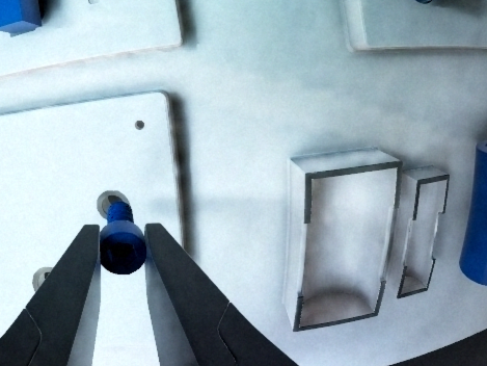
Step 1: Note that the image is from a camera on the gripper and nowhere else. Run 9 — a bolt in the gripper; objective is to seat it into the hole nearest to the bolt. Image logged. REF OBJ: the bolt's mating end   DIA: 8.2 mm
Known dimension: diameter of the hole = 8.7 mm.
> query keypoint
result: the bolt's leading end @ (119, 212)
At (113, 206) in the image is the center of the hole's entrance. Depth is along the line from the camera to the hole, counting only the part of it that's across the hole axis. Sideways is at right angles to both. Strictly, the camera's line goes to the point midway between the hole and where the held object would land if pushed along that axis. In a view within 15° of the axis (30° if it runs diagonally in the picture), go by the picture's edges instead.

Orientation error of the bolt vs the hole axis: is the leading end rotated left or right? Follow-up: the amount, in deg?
11.0° left
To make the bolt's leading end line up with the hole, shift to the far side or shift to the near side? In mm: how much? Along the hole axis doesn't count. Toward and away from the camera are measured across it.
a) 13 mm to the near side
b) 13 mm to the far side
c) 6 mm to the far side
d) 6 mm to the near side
c
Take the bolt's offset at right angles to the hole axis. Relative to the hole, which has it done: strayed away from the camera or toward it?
toward
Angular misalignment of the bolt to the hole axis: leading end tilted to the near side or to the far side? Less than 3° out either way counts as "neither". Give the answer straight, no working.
Far side
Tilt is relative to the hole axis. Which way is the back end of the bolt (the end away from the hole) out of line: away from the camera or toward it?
Toward it
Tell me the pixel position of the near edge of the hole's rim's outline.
(118, 196)
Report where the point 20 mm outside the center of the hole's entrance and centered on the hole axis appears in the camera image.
(99, 228)
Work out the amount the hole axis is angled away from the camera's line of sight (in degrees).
24.9
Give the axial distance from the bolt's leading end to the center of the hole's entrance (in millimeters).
14
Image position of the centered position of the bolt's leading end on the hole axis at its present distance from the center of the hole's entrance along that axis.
(104, 220)
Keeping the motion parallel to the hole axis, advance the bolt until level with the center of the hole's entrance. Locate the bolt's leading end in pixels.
(127, 198)
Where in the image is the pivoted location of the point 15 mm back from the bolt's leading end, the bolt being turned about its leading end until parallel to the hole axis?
(109, 231)
